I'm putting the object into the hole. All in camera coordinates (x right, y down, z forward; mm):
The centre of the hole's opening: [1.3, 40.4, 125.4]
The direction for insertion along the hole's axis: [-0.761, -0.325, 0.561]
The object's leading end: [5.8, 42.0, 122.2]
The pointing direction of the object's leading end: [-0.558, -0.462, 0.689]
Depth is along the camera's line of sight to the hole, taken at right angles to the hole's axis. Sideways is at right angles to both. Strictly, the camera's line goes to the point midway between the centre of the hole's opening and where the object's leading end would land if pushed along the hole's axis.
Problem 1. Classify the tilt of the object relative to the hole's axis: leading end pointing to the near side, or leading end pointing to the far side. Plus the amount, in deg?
6° to the far side
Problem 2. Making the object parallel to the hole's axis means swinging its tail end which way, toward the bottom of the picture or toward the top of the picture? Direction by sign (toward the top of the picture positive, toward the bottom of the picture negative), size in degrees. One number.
+15
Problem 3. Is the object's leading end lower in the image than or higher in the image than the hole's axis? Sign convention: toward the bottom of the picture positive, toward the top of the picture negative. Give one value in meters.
-0.0003
